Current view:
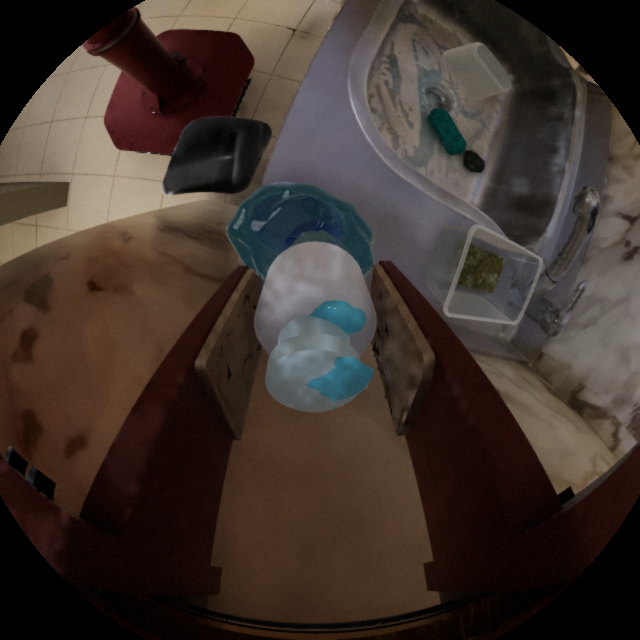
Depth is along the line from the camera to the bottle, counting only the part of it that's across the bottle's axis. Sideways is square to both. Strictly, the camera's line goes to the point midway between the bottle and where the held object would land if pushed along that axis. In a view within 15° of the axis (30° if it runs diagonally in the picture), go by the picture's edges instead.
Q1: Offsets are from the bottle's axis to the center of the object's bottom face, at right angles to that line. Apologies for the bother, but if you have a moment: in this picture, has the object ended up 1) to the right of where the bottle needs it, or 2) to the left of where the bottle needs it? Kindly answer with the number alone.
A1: 2
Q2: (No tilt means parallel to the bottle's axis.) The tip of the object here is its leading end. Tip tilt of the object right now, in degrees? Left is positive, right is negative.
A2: -12°
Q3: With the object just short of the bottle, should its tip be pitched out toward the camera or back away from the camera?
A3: Back away from the camera
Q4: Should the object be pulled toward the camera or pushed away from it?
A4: pushed
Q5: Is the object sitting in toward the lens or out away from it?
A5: in
